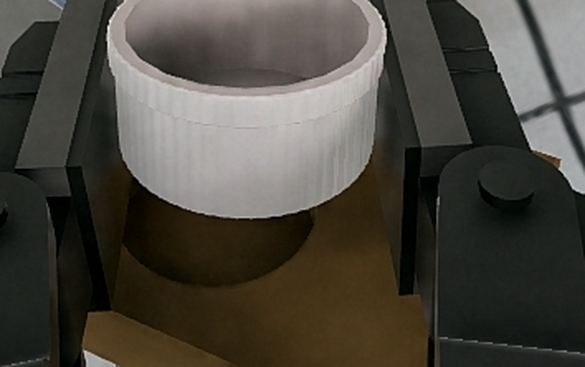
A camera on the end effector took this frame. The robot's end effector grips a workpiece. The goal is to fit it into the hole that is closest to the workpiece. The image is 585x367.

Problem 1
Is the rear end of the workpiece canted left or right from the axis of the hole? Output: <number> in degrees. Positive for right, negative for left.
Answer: 0
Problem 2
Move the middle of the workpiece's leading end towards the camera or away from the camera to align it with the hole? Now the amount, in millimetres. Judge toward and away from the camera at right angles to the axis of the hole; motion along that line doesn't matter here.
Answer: away, 14.7 mm
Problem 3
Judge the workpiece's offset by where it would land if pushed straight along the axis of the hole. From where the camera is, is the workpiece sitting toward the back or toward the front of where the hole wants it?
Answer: front
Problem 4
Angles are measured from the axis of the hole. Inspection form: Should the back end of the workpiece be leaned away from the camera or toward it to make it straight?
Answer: The back end should be leaned 14° toward the camera.
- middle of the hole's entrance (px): [215, 195]
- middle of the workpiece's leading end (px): [246, 140]
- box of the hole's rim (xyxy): [111, 118, 317, 287]
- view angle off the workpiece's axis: 55°
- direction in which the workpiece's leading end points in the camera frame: [-0.01, 0.91, 0.42]
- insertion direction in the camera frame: [-0.01, 0.78, 0.62]
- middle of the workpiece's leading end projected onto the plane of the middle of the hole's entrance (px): [245, 278]
